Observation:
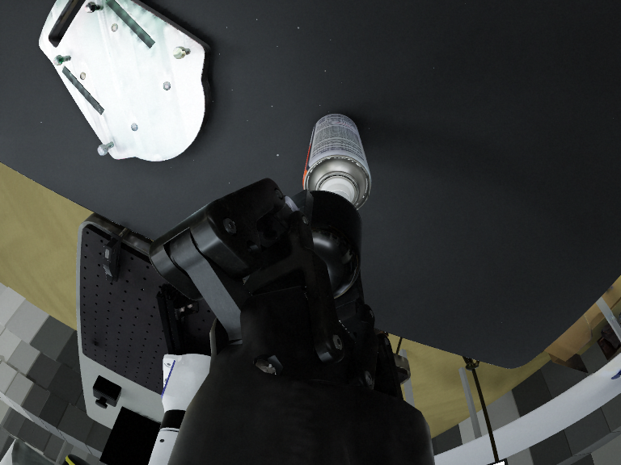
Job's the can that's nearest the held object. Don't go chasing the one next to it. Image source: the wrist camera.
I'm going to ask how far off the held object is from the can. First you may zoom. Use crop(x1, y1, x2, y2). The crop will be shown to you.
crop(280, 190, 400, 310)
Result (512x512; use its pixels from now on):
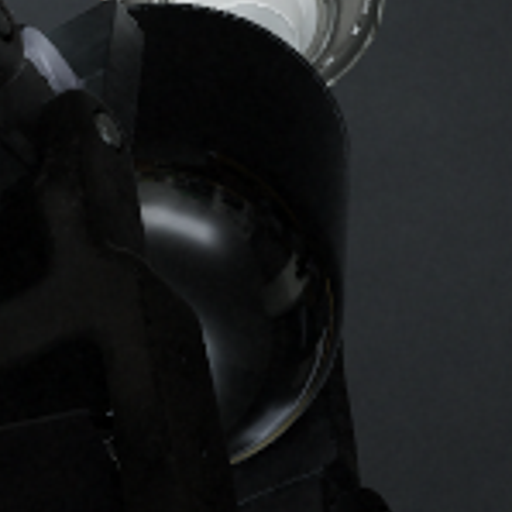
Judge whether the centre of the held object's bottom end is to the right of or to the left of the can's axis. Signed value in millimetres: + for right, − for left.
-11
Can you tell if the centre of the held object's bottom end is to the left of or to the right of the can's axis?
left
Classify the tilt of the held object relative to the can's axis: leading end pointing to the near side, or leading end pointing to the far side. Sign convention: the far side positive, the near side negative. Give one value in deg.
2
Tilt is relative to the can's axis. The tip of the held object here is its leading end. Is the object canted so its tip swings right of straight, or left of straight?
Right
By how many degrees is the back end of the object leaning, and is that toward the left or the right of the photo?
5°, toward the left.
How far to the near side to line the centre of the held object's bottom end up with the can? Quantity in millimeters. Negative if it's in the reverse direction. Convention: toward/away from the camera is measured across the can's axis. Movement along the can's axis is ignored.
8
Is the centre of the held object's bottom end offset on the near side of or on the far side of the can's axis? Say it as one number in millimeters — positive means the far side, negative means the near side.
8
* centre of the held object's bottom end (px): (174, 163)
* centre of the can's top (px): (246, 51)
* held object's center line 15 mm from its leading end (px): (162, 217)
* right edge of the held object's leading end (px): (351, 174)
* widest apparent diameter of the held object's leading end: 352 px
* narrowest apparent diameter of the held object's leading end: 302 px
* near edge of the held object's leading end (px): (175, 1)
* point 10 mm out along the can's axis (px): (247, 81)
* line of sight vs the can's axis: 28°
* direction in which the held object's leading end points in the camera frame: [0.14, -0.51, 0.85]
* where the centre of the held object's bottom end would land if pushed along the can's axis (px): (178, 93)
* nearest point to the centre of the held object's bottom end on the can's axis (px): (248, 119)
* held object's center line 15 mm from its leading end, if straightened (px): (171, 220)
